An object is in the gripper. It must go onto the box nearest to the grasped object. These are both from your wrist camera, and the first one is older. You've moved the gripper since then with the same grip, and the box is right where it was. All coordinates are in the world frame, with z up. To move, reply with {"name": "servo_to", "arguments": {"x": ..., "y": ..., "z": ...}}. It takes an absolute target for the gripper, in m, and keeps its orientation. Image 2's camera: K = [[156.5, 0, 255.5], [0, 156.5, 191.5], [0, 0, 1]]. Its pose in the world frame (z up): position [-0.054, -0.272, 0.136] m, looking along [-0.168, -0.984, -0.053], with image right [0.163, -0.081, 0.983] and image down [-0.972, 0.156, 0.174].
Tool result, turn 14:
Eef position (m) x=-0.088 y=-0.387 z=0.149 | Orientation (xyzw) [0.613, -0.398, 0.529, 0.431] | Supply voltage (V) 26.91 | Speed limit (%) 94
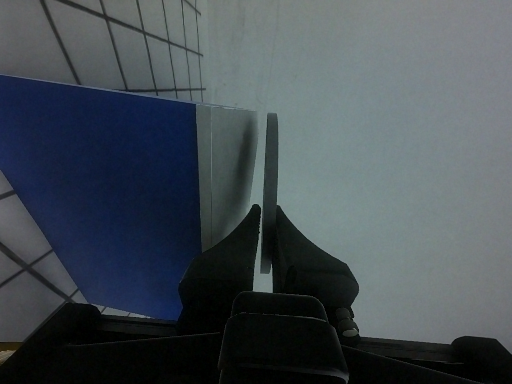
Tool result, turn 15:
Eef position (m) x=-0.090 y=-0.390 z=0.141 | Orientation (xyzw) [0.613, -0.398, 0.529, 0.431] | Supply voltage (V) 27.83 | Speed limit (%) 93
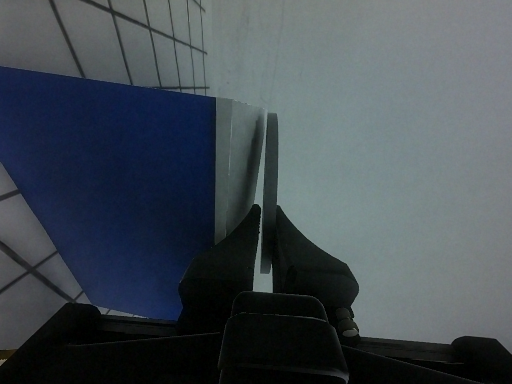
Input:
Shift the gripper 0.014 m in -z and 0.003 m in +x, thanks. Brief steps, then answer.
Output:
Now at x=-0.090 y=-0.390 z=0.141
Move by x=0.003 y=0.000 z=-0.014
x: -0.090 + 0.003 = -0.087
y: -0.390 + 0.000 = -0.390
z: 0.141 - 0.014 = 0.127
Answer: {"name": "servo_to", "arguments": {"x": -0.087, "y": -0.390, "z": 0.127}}
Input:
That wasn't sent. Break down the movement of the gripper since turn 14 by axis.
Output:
x=-0.002 y=-0.003 z=-0.008
